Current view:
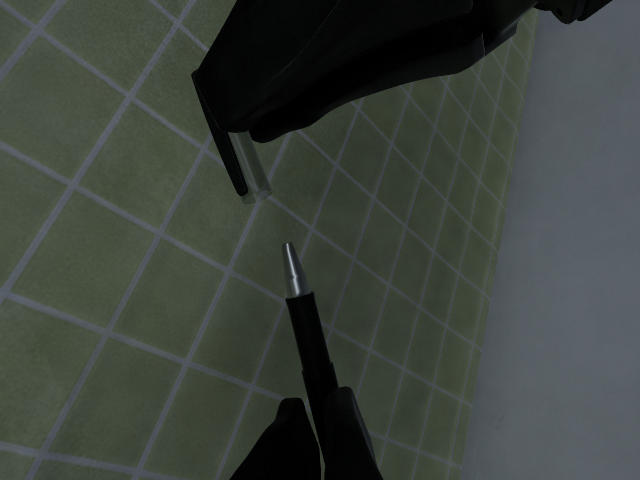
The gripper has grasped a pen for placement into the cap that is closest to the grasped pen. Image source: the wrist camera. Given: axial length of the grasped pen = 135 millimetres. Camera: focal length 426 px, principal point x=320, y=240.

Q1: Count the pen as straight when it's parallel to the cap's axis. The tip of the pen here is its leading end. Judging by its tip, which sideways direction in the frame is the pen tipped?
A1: Right
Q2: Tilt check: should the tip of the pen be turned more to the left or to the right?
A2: left
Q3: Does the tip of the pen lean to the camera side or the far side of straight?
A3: It leans to the camera side, by 10.0°.
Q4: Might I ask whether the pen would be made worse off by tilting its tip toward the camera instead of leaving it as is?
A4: Yes
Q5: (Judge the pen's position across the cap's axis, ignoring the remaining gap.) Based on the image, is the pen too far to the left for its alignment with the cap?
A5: No
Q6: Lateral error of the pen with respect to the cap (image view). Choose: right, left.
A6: Right
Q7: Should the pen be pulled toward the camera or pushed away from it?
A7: pushed
